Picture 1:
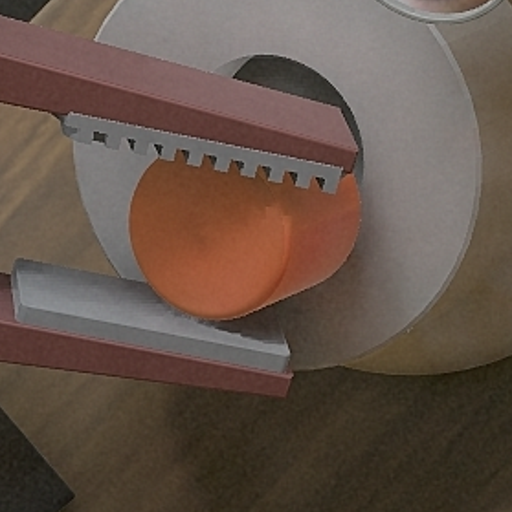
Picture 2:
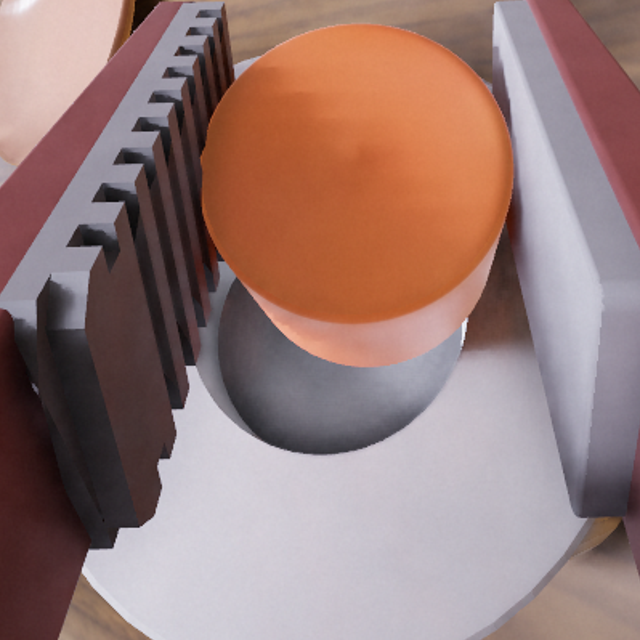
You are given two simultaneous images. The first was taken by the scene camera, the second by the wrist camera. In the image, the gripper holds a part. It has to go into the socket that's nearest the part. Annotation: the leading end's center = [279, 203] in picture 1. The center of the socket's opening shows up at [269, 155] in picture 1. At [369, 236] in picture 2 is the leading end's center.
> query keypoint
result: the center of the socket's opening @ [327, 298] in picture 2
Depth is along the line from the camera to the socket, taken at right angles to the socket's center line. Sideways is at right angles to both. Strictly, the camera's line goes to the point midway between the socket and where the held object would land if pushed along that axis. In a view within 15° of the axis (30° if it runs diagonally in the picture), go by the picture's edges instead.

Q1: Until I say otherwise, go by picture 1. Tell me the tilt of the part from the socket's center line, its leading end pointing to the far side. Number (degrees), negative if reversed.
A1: -2.5
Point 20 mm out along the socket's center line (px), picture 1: [215, 178]
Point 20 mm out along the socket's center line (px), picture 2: [304, 240]
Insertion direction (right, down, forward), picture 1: [0.43, -0.17, 0.88]
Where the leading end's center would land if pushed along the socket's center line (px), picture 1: [291, 197]

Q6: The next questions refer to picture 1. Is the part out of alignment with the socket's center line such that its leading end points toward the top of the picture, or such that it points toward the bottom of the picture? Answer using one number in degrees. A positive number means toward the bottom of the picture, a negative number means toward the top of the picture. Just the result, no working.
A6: 1.8

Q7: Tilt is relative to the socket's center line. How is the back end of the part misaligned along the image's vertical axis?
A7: Tilted up

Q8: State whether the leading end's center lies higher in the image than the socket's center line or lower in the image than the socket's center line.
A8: Lower
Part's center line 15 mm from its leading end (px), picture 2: [361, 192]
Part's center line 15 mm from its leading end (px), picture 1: [235, 221]
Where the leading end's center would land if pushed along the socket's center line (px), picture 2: [371, 249]
